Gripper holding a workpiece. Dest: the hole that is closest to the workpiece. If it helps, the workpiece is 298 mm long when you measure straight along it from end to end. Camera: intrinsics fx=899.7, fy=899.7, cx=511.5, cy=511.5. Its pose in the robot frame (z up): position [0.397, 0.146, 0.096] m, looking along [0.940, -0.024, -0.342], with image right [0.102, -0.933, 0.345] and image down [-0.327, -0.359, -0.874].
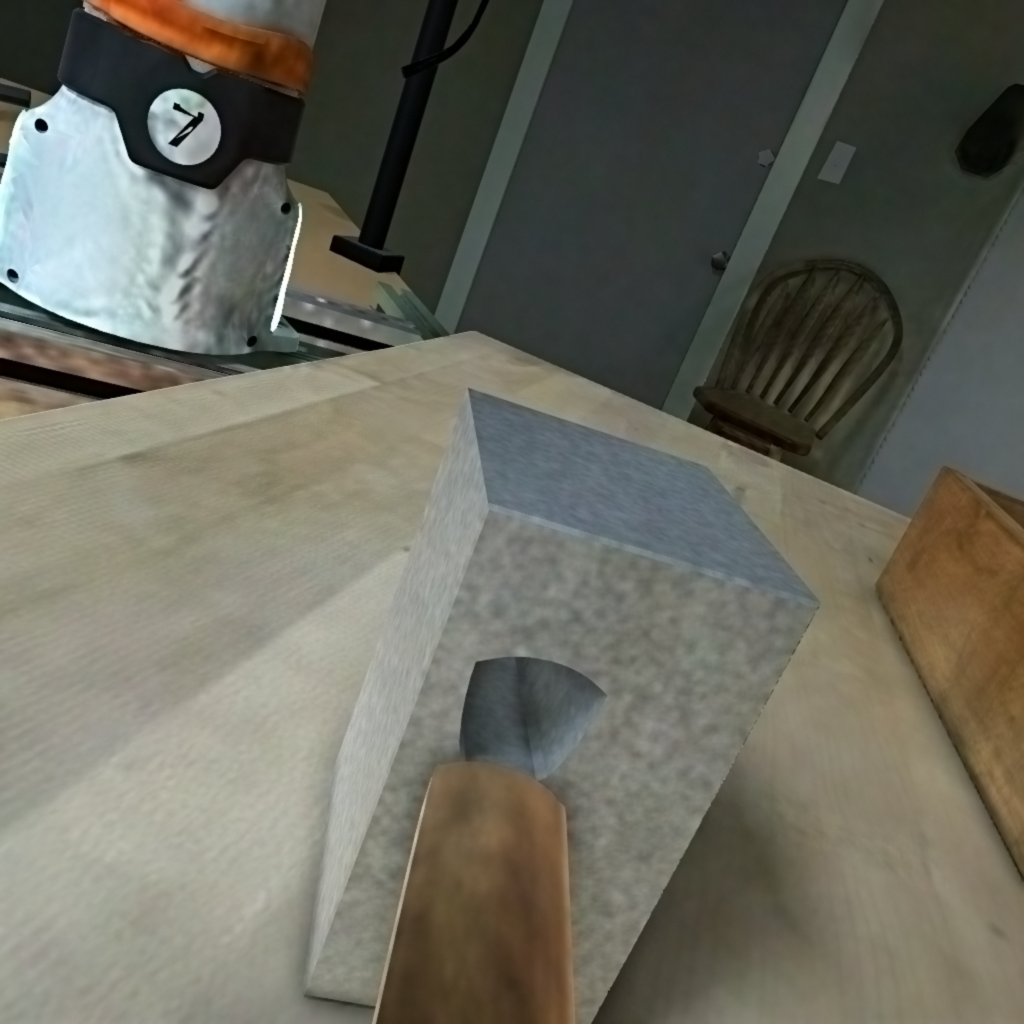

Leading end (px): (483, 820)
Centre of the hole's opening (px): (525, 718)
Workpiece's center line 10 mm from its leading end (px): (474, 903)
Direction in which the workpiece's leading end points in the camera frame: [0.05, -0.37, 0.93]
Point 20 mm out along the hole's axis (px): (550, 861)
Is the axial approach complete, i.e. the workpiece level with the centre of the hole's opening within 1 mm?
No
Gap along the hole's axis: 11.8 mm
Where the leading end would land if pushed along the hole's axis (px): (476, 740)
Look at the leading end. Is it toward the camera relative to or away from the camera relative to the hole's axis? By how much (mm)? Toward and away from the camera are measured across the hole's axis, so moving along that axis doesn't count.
Away, 1.9 mm
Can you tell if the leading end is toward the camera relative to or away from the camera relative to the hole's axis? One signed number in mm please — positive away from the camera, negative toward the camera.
1.9
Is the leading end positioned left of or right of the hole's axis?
Left
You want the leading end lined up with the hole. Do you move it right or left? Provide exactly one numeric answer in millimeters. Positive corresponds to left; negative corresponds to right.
-5.4
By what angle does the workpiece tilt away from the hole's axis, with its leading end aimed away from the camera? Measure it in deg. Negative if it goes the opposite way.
2
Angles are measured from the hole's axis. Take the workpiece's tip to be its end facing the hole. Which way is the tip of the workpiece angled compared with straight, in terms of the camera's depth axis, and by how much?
Away from the camera, 2°
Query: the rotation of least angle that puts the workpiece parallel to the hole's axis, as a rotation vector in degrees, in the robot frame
[0, 2, 8]
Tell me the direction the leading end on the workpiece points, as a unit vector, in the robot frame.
[1.00, 0.07, 0.03]
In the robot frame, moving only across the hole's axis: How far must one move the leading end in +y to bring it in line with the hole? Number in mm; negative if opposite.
-3.9
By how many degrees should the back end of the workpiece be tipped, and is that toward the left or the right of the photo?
8°, toward the right.
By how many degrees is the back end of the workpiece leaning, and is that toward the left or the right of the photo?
8°, toward the left.
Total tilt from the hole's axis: 8°
